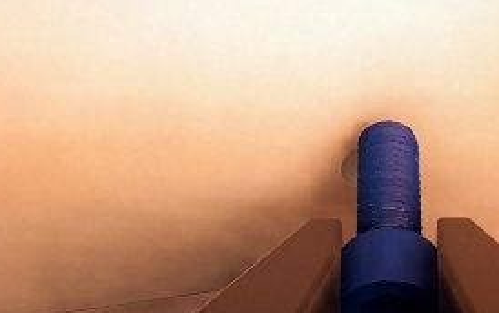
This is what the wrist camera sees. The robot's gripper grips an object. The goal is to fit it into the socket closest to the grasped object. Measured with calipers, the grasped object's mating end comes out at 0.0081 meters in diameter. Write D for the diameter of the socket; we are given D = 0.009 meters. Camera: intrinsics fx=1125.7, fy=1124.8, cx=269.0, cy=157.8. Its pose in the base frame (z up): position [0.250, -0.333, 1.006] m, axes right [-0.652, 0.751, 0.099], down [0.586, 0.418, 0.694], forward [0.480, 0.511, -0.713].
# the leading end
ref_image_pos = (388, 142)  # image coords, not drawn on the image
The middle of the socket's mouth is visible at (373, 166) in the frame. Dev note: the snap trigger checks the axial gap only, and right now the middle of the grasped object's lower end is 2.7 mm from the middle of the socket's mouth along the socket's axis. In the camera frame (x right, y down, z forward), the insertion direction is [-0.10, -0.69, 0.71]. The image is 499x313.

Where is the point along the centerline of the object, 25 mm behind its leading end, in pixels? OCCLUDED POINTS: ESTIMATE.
(389, 290)
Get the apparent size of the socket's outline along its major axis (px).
64 px
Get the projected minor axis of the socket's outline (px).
45 px
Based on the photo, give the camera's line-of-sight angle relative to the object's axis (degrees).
45 deg
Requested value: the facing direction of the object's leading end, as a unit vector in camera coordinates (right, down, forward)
[0.07, -0.71, 0.70]
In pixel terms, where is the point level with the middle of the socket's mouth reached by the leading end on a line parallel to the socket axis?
(384, 129)
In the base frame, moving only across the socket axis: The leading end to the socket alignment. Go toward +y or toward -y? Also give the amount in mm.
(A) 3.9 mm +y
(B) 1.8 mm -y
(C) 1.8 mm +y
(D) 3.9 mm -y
A
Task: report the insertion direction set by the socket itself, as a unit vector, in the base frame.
[0.00, 0.00, -1.00]
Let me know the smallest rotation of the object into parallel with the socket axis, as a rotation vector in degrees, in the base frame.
[-6, -7, 0]
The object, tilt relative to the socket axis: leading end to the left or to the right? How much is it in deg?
right, 10 deg
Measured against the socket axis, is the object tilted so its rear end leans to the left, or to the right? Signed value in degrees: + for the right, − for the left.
-10
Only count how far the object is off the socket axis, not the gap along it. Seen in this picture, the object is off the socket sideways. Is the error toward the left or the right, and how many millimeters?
Toward the right, 2.7 mm
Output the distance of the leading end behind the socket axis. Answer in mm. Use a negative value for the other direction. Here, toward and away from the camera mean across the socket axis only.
-6.7
